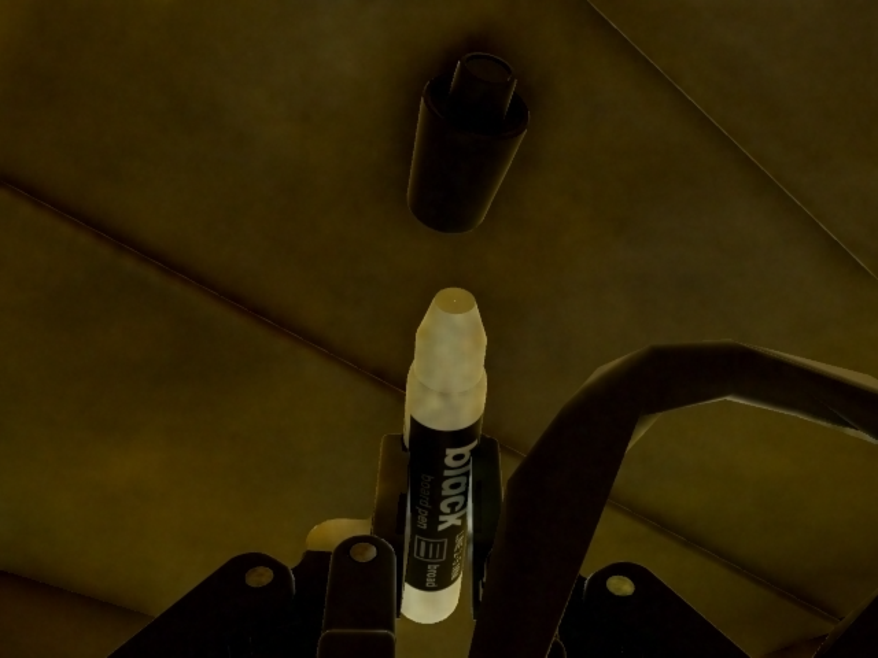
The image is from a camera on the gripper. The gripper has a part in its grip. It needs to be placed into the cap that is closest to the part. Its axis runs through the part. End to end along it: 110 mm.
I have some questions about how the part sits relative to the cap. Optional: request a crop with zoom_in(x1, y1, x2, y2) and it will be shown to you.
zoom_in(240, 0, 670, 430)
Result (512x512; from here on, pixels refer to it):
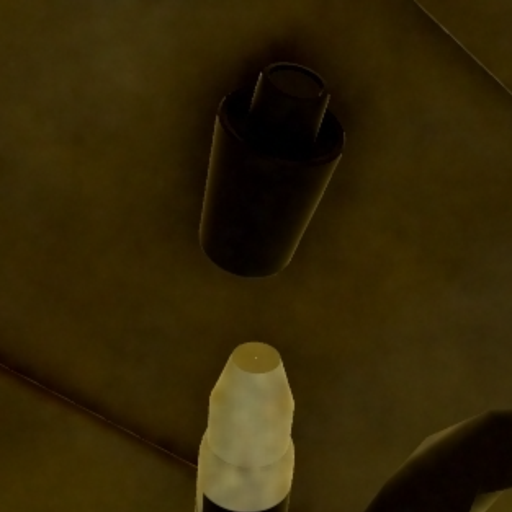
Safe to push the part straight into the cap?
Not yet. Swing the part's back end 10.9 deg to the left and 4.7 deg further from the camera, pivoting on its leading end. Shift the part 7.5 mm to the left and 11.2 mm further from the camera. Then guide it straight in.
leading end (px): (256, 357)
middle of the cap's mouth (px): (245, 245)
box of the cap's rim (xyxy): [200, 215, 288, 276]
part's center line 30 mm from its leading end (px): (244, 481)
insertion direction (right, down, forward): [0.23, -0.64, -0.74]
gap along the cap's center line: 12.4 mm
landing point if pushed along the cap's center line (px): (275, 304)
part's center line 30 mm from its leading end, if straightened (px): (217, 464)
